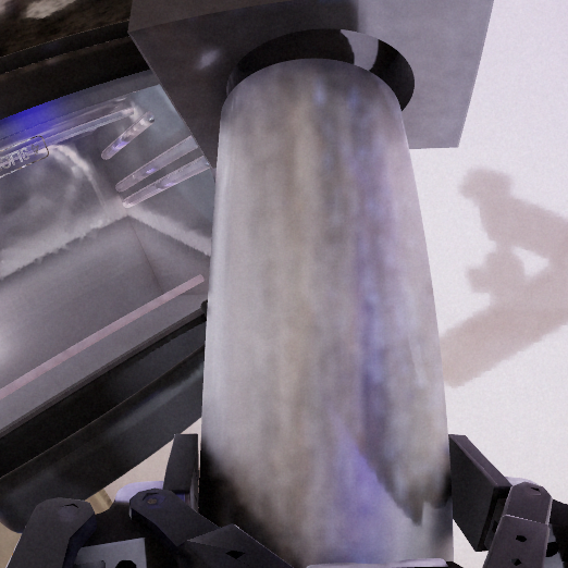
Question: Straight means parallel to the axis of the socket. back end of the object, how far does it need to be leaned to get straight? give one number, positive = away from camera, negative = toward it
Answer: +5.2°
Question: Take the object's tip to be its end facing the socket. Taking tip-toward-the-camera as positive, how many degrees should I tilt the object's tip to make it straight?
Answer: 5.2 degrees
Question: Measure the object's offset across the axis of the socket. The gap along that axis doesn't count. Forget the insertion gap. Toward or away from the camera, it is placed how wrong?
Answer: Too far away from the camera
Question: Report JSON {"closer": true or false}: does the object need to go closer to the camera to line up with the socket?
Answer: {"closer": true}
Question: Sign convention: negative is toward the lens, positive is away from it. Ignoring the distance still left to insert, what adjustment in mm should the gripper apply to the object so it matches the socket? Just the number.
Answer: -7
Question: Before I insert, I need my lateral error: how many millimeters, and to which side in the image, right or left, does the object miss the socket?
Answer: 5 mm, left
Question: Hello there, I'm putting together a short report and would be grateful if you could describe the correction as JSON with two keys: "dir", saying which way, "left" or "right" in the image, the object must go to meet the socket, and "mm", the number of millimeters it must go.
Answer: {"dir": "right", "mm": 5}
